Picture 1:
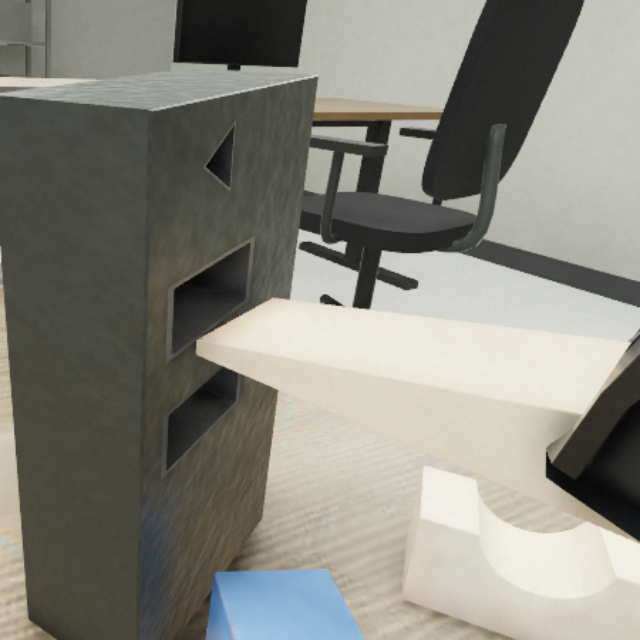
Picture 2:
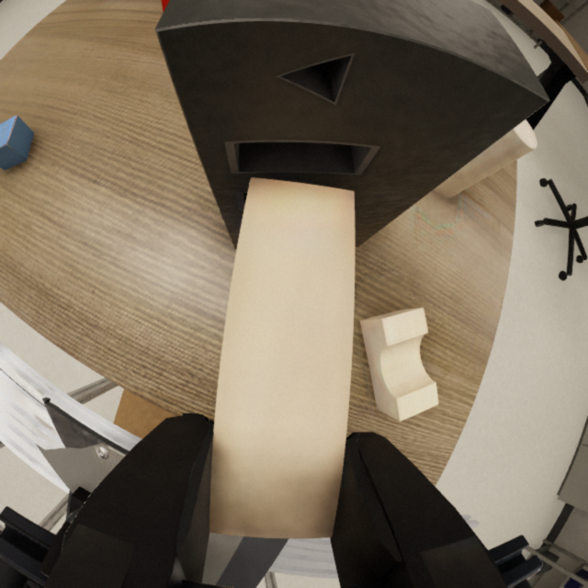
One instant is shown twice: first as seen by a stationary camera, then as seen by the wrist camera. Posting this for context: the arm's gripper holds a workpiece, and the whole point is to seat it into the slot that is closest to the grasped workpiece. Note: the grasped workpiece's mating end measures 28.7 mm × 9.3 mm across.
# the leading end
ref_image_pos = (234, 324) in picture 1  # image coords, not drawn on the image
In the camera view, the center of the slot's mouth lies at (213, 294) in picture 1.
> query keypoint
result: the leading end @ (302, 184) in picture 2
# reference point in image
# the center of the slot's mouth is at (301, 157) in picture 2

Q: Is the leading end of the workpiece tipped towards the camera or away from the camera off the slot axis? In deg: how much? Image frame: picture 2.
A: 8° away

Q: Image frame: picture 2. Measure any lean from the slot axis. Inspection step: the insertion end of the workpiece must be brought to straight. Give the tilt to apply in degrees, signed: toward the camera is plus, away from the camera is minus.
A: 8°
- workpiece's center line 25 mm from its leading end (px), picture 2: (294, 269)
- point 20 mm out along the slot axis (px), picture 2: (306, 228)
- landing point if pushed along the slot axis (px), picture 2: (301, 168)
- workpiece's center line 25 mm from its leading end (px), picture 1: (344, 352)
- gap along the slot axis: 5.1 mm
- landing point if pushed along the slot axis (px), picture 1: (213, 317)
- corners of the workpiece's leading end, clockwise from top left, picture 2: (251, 174), (354, 189), (350, 196), (251, 181)

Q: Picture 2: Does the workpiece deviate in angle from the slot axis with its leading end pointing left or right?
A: right

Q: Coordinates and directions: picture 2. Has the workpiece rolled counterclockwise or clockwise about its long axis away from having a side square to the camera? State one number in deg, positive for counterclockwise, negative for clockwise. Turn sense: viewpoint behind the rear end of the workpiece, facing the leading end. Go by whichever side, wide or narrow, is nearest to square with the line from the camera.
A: -5

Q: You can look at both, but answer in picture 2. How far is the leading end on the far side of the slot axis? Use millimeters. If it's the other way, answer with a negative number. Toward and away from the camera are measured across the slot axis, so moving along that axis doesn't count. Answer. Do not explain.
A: +6.0

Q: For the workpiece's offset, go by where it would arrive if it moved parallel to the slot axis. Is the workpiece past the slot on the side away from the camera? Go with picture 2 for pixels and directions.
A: Yes
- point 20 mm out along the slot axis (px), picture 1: (303, 318)

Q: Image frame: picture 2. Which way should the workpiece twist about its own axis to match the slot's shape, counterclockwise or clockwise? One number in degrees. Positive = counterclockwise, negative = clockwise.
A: +1

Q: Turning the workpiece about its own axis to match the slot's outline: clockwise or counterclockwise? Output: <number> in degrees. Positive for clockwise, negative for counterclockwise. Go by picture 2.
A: -1
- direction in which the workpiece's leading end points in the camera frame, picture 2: [0.09, -0.97, 0.21]
